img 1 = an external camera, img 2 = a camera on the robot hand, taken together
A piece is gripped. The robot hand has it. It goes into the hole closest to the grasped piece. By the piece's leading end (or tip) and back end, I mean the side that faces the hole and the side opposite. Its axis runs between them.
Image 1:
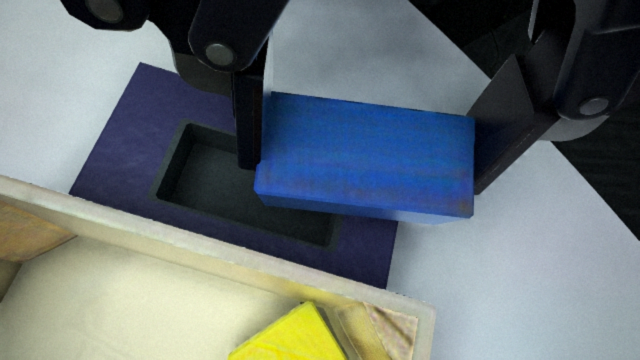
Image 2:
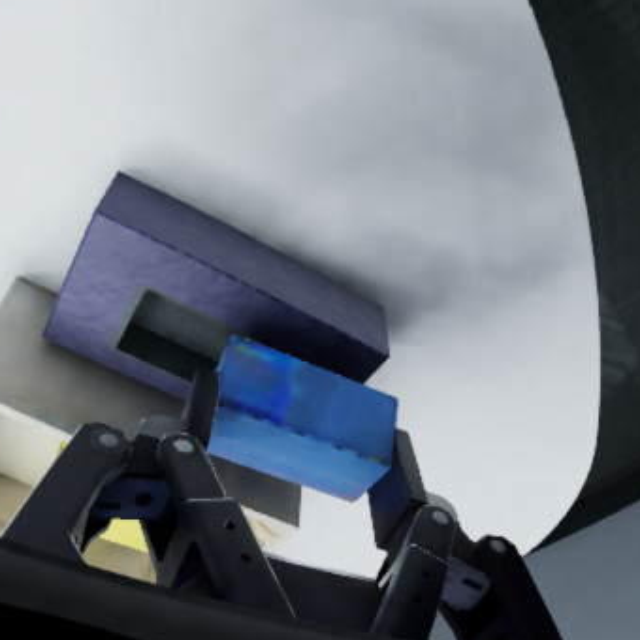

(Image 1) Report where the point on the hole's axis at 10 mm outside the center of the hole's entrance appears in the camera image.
(255, 172)
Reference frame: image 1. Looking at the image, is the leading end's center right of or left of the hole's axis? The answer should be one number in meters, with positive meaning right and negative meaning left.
0.0312
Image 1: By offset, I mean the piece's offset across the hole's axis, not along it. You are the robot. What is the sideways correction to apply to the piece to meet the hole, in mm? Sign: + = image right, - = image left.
-31.2 mm
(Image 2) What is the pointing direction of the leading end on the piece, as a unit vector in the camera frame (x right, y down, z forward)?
[0.19, -0.78, 0.60]
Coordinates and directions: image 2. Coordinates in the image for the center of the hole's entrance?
(209, 356)
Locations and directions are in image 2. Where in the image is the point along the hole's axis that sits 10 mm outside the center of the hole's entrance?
(205, 375)
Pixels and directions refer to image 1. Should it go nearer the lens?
Yes
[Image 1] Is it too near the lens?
No
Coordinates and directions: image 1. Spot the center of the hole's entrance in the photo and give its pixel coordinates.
(255, 183)
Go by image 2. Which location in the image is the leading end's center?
(303, 389)
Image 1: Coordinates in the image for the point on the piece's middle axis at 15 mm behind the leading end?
(361, 163)
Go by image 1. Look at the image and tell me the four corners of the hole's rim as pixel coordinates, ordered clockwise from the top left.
(187, 122), (348, 170), (328, 248), (153, 197)
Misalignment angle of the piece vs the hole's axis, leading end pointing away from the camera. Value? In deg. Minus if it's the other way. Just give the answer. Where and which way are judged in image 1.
11.0
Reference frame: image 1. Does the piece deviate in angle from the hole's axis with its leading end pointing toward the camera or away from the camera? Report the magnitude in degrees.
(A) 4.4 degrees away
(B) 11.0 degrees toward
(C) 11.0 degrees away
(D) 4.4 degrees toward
C
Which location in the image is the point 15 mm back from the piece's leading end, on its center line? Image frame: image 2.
(295, 425)
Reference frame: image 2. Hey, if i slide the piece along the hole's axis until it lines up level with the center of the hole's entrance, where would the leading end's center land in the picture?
(303, 373)
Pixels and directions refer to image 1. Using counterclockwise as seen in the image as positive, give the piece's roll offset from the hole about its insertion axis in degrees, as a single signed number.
9.3
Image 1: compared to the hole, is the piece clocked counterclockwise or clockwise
counterclockwise
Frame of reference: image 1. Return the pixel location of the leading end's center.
(354, 173)
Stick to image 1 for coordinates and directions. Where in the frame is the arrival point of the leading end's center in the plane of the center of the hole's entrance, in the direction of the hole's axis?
(349, 181)
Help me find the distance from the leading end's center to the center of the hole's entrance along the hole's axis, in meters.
0.0080
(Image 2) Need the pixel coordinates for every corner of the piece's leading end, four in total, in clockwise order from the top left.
(233, 332), (401, 397), (363, 438), (209, 381)
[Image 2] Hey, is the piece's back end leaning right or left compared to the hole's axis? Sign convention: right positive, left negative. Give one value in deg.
-6.6
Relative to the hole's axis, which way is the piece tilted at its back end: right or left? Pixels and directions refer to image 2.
Left
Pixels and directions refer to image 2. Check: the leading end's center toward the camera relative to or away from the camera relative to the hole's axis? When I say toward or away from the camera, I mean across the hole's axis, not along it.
Away
